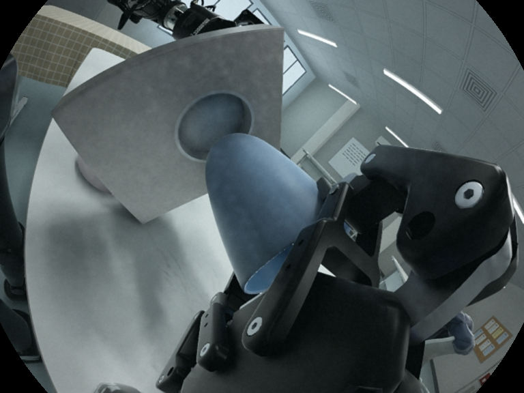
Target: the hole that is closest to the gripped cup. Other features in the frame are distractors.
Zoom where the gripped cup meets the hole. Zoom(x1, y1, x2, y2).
zoom(80, 30, 340, 290)
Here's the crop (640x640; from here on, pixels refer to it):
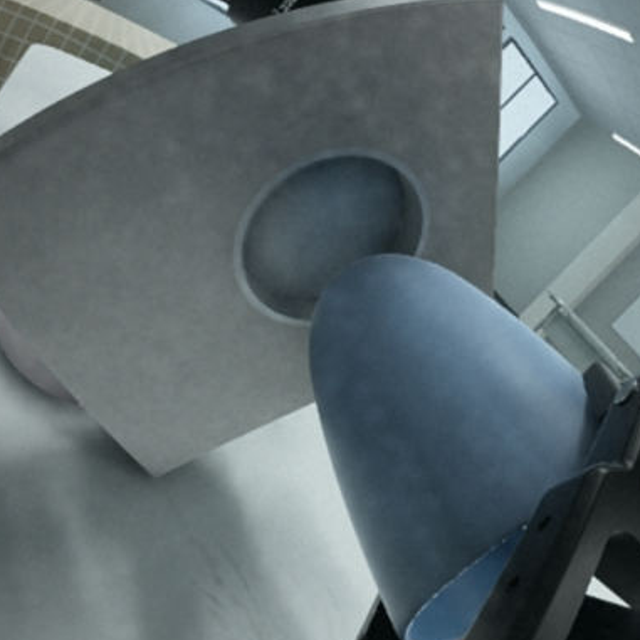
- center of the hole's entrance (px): (336, 244)
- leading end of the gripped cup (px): (374, 310)
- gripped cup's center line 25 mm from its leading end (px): (401, 351)
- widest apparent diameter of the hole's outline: 193 px
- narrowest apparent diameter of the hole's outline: 151 px
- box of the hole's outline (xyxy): [241, 155, 422, 320]
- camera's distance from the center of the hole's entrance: 16.2 cm
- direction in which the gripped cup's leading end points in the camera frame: [-0.46, -0.68, 0.57]
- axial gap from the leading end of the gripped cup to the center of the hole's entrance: 3.2 mm
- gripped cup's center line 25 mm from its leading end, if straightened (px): (403, 355)
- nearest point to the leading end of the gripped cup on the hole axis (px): (339, 249)
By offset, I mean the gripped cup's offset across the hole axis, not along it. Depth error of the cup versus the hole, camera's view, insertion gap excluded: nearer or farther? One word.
farther
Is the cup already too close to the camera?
No
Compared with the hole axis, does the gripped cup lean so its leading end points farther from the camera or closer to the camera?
farther
